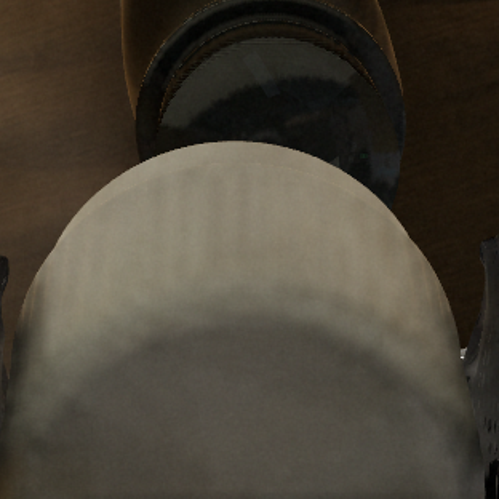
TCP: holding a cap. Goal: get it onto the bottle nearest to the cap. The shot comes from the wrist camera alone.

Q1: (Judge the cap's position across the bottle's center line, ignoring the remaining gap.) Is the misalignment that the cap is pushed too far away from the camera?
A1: Yes
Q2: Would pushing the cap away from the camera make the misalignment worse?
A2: Yes
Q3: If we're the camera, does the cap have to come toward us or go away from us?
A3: toward us
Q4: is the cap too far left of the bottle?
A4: yes
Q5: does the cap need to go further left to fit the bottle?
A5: no
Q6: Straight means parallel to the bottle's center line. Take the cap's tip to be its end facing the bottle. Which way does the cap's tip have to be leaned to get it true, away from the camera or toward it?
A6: Away
